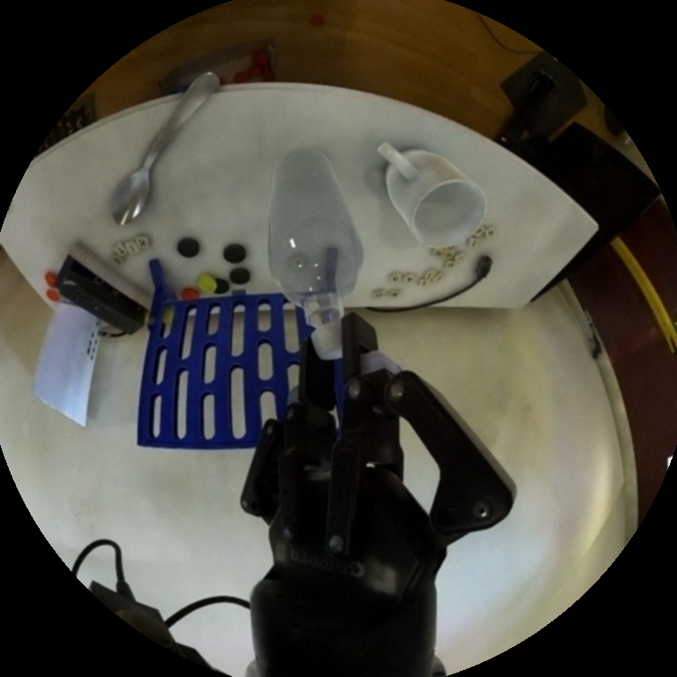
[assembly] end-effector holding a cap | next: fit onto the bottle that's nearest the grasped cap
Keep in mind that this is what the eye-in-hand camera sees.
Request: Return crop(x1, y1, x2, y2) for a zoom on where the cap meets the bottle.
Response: crop(270, 270, 370, 370)
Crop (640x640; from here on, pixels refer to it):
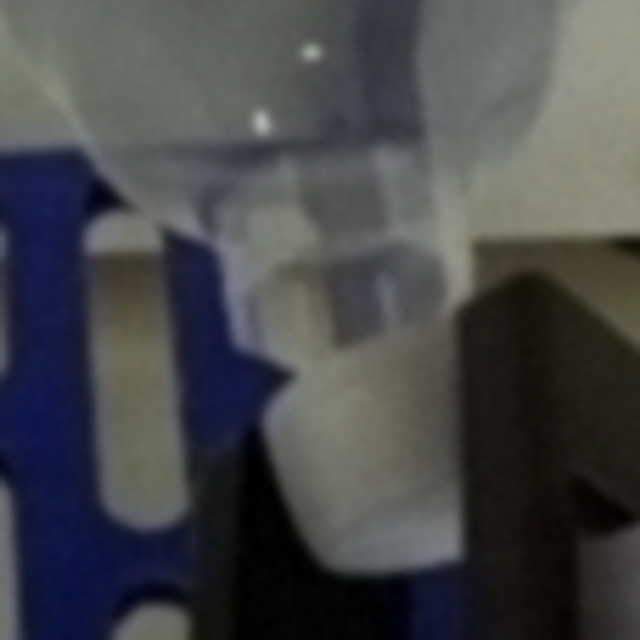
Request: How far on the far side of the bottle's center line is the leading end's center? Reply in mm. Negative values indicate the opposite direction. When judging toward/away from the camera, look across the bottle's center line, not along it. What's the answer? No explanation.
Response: +6.9
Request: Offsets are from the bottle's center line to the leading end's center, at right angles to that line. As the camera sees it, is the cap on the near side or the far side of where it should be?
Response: the far side
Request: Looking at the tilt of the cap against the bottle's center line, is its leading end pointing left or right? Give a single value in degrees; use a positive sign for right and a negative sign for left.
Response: -6
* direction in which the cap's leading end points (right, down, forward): [-0.27, -0.91, 0.32]
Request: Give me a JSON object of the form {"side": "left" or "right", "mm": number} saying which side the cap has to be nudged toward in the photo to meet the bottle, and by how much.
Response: {"side": "left", "mm": 4.4}
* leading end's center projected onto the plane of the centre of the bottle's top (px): x=407, y=337
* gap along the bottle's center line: 5.2 mm
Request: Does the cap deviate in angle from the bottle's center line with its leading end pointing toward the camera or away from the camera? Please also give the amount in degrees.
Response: 8° toward
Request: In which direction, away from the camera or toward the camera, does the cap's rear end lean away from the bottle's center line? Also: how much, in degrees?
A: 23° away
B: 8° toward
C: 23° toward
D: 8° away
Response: D
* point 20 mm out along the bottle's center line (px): x=385, y=512
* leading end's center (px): x=416, y=387
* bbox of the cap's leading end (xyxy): [262, 311, 567, 452]
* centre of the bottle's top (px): x=351, y=305
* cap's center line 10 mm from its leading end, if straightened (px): x=435, y=487
